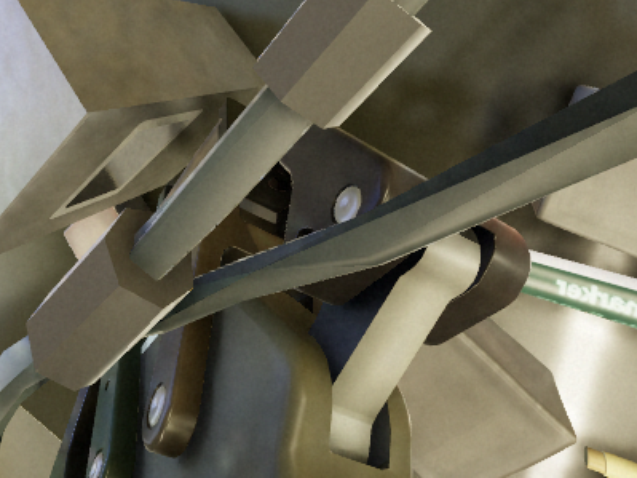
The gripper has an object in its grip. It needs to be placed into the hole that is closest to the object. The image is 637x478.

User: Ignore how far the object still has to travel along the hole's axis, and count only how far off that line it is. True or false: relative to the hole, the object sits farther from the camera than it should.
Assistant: False
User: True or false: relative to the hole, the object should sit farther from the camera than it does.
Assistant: True
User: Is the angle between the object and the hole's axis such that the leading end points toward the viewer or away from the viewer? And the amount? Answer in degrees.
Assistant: Away, 3 deg
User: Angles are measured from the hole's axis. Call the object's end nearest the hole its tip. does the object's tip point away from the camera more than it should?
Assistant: yes
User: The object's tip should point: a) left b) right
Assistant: b
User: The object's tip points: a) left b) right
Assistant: a
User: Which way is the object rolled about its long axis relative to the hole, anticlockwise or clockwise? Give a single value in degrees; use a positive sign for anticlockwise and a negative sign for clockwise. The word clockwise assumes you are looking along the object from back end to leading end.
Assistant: 0
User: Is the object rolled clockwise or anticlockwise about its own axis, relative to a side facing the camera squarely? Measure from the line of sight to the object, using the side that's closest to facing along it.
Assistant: Anticlockwise
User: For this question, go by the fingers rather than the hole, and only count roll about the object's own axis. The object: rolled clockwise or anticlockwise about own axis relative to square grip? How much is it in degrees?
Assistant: 0 deg
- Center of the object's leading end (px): [202, 154]
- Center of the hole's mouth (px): [127, 163]
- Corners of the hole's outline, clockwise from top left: [138, 131], [190, 119], [118, 188], [63, 209]
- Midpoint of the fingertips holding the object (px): [214, 156]
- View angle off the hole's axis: 75 deg
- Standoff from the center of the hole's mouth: 16 mm
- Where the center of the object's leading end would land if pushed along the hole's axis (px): [181, 122]
